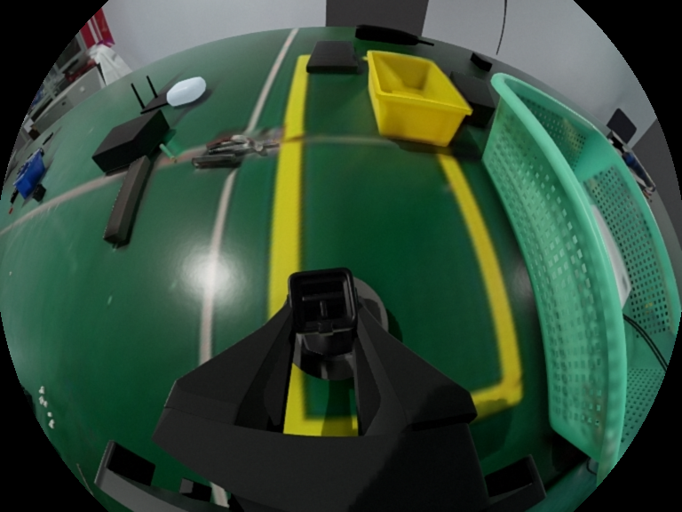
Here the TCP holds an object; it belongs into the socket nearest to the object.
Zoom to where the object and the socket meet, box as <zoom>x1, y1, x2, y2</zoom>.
<zoom>240, 240, 410, 410</zoom>
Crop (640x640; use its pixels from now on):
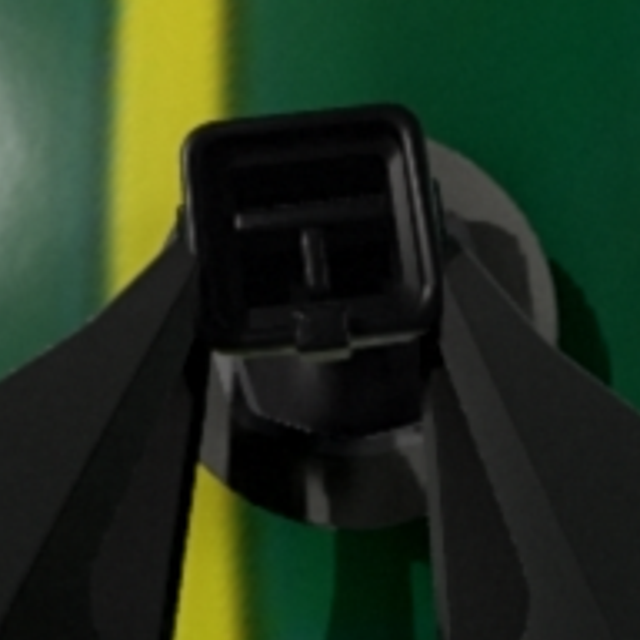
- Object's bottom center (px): (316, 260)
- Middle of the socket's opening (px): (352, 321)
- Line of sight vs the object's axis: 11 degrees
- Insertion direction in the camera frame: [-0.05, 0.40, 0.91]
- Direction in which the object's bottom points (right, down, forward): [-0.03, 0.40, 0.92]
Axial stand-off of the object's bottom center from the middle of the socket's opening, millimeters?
Unclear when looking along the axis: roughly 1 to 16 mm. A look from the side would settle it.
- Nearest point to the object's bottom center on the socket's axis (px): (353, 316)
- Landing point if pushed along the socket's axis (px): (317, 267)
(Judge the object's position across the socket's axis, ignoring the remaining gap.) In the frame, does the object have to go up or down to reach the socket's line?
It has to go down in the frame.
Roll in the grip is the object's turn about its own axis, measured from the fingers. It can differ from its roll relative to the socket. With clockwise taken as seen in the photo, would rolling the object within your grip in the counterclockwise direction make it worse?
Yes
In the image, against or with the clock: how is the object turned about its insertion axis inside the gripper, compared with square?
against the clock
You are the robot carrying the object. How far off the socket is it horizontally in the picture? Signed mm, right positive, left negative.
-5.3 mm
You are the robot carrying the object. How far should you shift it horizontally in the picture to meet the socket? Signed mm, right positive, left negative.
+5.3 mm
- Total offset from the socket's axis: 9.5 mm
